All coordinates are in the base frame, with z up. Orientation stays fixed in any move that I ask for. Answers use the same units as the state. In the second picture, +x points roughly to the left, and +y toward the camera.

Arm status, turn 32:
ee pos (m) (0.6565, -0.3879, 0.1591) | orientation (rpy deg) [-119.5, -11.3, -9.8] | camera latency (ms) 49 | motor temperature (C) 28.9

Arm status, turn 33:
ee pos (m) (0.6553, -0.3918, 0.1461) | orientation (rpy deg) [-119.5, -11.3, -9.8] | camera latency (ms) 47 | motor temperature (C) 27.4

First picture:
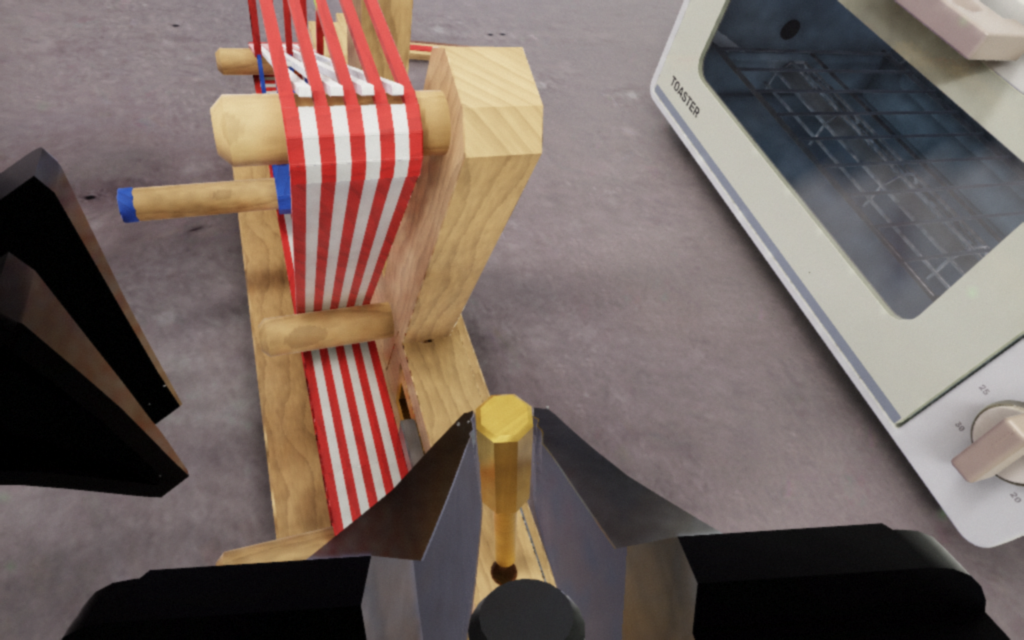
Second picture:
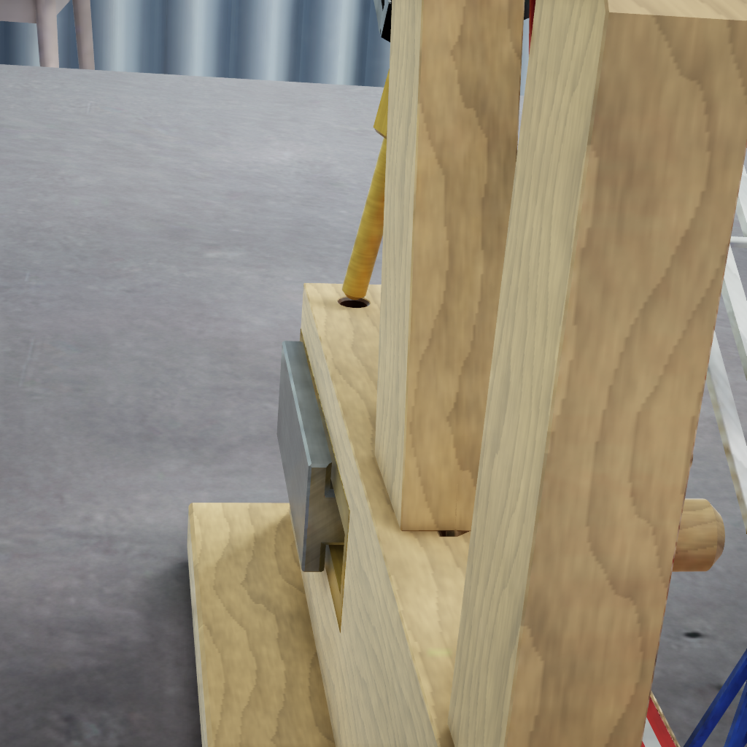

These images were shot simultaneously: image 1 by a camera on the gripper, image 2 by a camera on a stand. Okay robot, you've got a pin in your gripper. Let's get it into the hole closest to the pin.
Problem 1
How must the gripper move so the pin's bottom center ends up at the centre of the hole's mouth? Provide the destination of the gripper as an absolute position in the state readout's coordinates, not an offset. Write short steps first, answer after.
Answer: Now at (0.6553, -0.3918, 0.1461)
Move by (-0.0006, -0.0029, -0.0024)
x: 0.6553 - 0.0006 = 0.6547
y: -0.3918 - 0.0029 = -0.3947
z: 0.1461 - 0.0024 = 0.1437
So: (0.6547, -0.3947, 0.1437)
